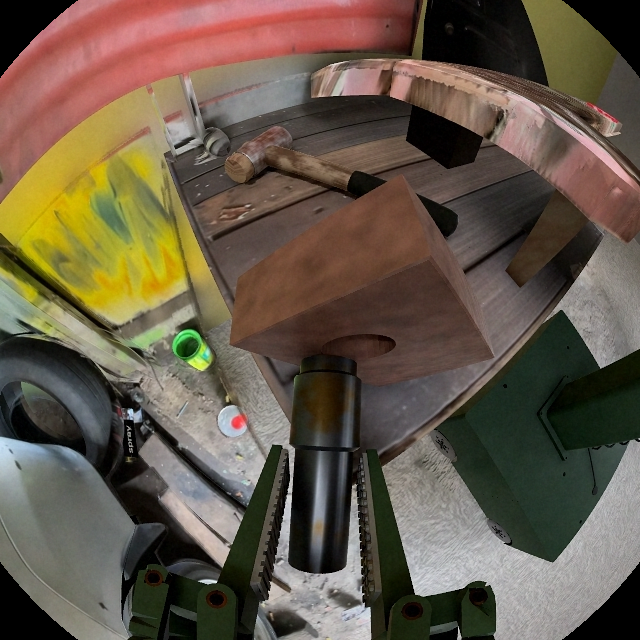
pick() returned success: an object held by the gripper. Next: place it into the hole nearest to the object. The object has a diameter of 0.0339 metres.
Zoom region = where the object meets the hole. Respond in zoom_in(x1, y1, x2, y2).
zoom_in(110, 270, 470, 630)
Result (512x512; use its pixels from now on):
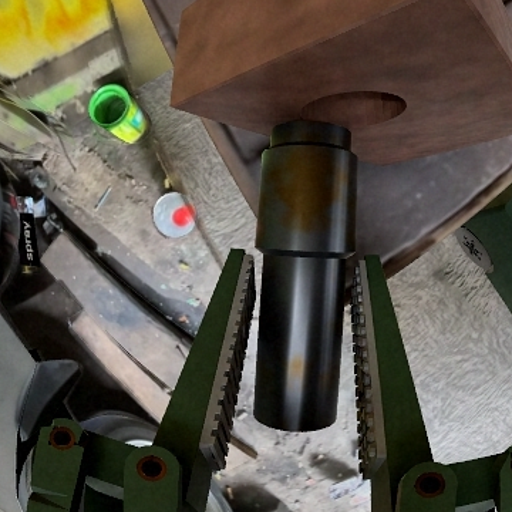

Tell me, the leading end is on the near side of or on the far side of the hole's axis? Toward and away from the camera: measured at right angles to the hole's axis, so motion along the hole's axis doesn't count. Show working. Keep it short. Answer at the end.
Leading end at (311,128), hole at (353,111)
Gap along the axis ≈ 2.6 mm
Pushed straight in, it lands at (311,121)
Its miss has a component of 7.4 px to the far side
Scale that way ≈ 0.9 px/mm
Offset = 7.4 / 0.9 = 8.2 mm
Final answer: Far side

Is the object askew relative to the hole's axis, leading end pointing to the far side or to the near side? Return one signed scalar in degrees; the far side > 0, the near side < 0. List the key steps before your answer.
If it were straight, the object would be seen about 73° from end-on
It's seen about 72° from end-on
Its tail end leans 73 - 72 = 1° to the near side, so its leading end points to the far side
Final answer: 1

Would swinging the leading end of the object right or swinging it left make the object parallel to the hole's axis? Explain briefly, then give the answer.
Leading end at (311,128)
50 mm back along its center line: (304,268)
If it were straight, that would be at (316,268)
The difference has a component of 12.1 px left
At about 2.99 px/mm, that's 12.1 / 2.99 = 4.0 mm
Its tail end leans asin(4.0 / 50) = 5° that way, so its leading end points right
Final answer: Left
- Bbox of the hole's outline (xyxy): [299, 91, 406, 127]
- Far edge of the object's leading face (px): (313,139)
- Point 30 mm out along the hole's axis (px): (359,198)
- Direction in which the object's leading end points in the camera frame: [0.06, -0.90, 0.44]
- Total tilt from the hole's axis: 5°
